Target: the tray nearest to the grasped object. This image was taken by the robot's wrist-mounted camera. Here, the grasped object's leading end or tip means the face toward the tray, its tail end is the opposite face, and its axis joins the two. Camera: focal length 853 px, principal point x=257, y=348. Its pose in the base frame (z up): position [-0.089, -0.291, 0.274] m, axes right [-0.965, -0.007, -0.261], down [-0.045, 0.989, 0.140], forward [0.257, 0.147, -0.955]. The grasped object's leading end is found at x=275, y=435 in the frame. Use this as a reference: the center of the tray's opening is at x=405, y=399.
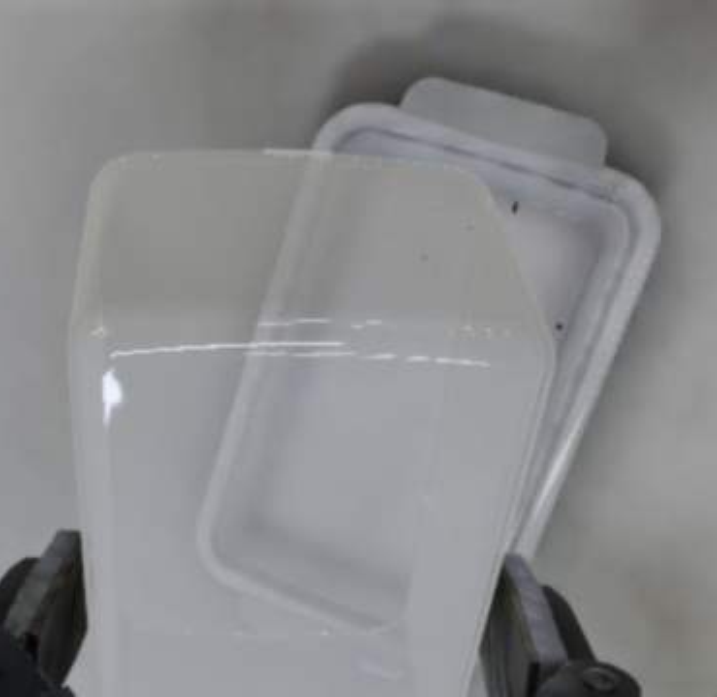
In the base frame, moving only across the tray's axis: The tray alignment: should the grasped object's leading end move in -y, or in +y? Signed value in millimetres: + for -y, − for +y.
1

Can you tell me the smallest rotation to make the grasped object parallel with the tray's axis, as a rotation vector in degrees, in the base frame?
[23, 16, 0]

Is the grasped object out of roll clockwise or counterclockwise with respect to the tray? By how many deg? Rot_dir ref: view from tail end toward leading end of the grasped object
counterclockwise, 12 degrees

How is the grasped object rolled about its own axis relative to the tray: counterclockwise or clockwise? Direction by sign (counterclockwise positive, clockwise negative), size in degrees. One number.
12

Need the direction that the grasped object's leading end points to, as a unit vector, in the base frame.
[0.27, -0.39, -0.88]

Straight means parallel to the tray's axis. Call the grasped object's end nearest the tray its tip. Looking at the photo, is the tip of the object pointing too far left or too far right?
It's pointing too far left.

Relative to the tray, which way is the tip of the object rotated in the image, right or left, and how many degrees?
Left, 15 degrees

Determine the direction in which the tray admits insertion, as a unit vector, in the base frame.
[0.00, 0.00, -1.00]

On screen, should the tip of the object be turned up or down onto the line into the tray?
down

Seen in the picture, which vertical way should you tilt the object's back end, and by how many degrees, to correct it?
Up, 23°

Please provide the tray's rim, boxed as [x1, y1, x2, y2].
[199, 108, 656, 674]

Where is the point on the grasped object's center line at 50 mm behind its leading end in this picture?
x=286, y=584

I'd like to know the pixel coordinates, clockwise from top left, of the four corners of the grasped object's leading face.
x=86, y=139, x=503, y=156, x=404, y=637, x=113, y=634

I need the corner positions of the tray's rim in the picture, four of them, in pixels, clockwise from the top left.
x=340, y=108, x=656, y=200, x=466, y=674, x=199, y=562

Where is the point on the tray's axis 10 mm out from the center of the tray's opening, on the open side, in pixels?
x=401, y=406

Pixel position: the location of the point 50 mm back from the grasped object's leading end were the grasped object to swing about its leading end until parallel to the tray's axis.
x=213, y=495

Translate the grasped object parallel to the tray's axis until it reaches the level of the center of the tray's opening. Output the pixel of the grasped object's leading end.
x=313, y=397
